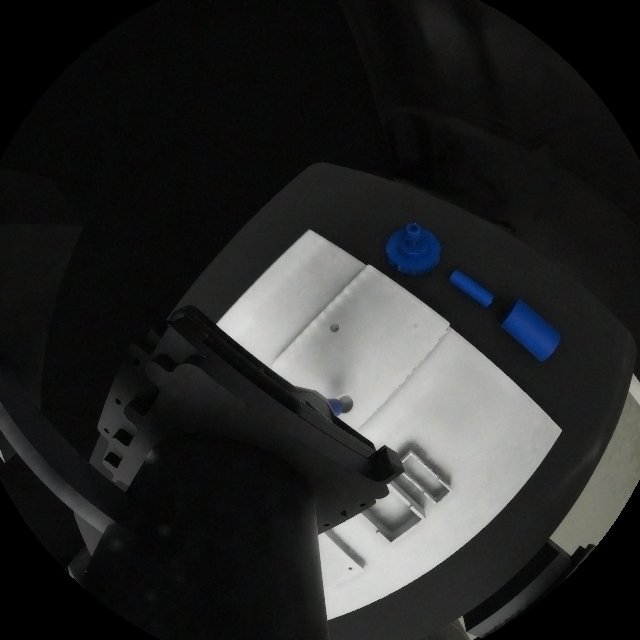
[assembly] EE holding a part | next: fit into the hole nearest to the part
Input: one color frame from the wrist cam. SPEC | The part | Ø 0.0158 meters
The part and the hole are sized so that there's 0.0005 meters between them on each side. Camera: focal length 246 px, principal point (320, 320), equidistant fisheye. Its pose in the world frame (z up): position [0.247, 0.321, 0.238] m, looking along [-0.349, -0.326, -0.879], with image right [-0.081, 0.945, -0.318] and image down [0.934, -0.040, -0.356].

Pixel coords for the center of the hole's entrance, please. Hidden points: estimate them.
(343, 403)
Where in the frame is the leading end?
(333, 407)
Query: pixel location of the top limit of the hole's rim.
(343, 394)
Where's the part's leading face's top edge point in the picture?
(333, 398)
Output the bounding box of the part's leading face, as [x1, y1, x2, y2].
[324, 398, 342, 417]
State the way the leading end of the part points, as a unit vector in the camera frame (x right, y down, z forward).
[0.44, 0.26, 0.86]
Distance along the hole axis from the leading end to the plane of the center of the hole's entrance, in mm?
Hard to tell from nearly end-on: roughly 16 to 40 mm. A side view would help.
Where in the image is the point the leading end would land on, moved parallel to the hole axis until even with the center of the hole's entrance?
(339, 408)
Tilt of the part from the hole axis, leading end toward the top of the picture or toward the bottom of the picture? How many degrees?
Unclear from this view: somewhere between 25° up and 32° down. A closer look or another angle would help.
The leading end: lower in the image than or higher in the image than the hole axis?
Lower
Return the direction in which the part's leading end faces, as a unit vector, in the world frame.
[-0.10, 0.13, -0.99]
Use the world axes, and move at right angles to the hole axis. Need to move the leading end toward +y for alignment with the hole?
Yes
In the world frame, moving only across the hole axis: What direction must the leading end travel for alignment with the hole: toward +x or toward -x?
-x
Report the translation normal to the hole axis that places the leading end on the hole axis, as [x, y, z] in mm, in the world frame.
[-4.3, 3.3, 0.0]
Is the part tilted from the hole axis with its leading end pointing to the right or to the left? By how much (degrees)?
Hard to tell from this view: probably between 15° left and 42° right. I'd look again from closer, or from another side.
